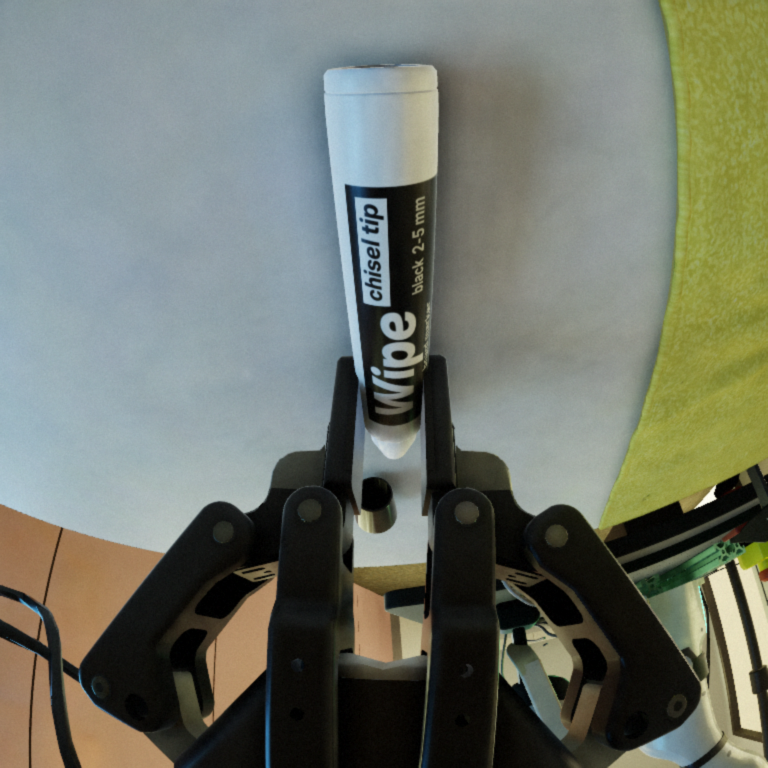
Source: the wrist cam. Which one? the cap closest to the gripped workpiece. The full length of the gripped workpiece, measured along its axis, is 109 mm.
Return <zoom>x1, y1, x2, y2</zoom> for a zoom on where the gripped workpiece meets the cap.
<zoom>310, 340, 550, 580</zoom>
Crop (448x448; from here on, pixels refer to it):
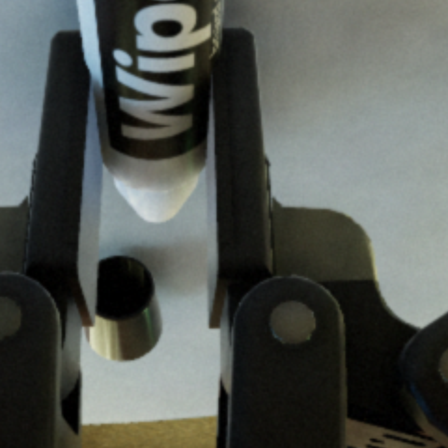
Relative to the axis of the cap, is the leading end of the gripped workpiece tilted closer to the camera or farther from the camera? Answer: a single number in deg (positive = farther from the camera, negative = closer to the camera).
0
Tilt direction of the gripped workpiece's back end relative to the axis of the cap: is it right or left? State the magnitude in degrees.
0°
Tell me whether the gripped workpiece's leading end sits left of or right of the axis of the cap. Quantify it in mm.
8.8 mm right
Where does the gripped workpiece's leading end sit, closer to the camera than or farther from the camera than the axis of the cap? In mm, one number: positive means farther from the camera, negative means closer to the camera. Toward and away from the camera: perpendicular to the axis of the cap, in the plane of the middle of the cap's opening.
-2.3
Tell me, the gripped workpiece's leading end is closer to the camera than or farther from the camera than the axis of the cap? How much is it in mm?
2.3 mm closer
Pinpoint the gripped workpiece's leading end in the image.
(157, 203)
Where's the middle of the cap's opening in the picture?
(118, 286)
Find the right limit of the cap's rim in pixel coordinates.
(151, 284)
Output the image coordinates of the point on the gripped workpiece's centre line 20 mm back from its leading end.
(155, 135)
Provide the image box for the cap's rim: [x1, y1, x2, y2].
[85, 258, 151, 316]
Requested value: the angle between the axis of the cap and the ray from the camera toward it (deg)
26
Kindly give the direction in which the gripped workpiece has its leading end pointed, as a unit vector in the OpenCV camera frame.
[0.04, 0.66, 0.75]
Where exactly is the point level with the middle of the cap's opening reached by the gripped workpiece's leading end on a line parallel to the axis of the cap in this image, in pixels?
(158, 293)
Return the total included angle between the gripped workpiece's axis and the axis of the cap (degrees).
1
